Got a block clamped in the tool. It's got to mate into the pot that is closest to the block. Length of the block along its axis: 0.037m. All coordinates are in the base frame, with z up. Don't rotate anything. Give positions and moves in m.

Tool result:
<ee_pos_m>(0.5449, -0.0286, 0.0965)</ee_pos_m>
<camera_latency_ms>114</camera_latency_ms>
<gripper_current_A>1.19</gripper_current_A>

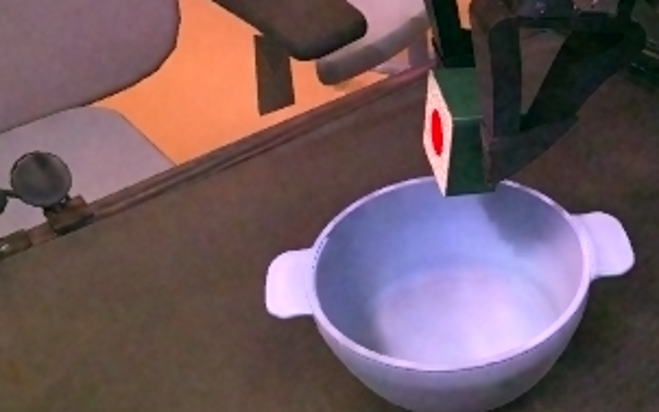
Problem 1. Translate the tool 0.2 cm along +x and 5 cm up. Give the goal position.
(0.5469, -0.0286, 0.1465)

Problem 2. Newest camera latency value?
114 ms
